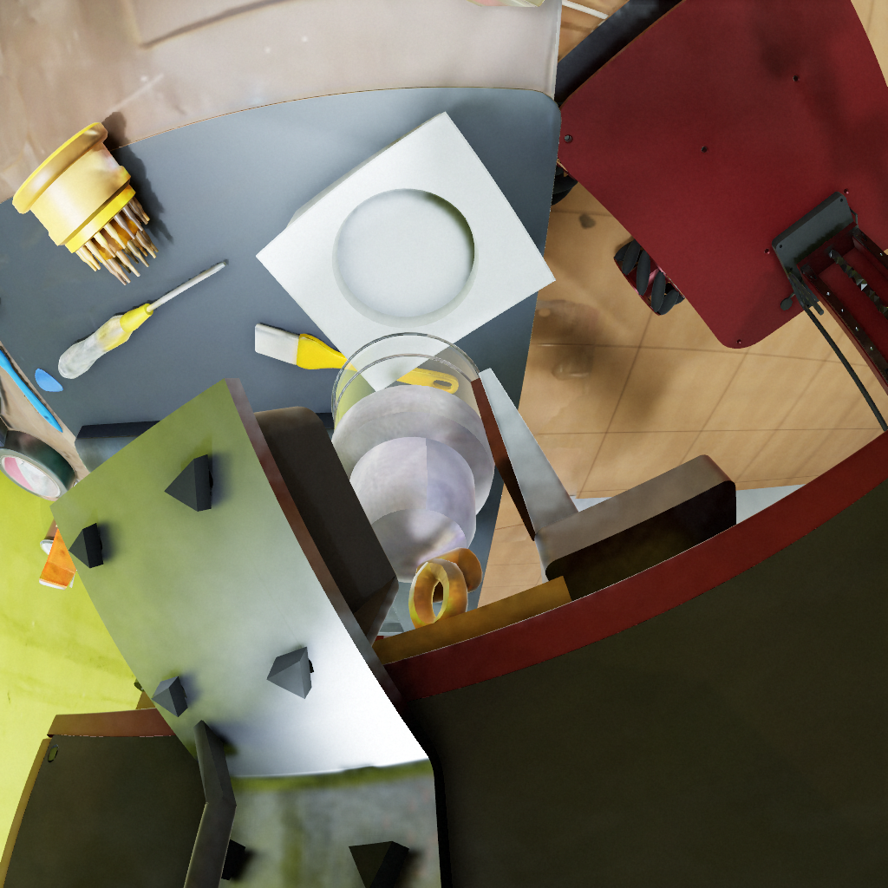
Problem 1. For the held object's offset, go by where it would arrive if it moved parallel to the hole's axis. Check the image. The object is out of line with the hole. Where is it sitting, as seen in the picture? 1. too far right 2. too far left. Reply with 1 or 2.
1
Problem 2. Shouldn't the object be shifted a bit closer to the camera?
Yes
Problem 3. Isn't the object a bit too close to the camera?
No
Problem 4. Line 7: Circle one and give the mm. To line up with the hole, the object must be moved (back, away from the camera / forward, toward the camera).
Forward, toward the camera, 41.2 mm
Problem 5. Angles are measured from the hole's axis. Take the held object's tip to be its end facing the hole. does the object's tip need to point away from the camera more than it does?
no
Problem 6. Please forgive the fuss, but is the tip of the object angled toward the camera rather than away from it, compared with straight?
No
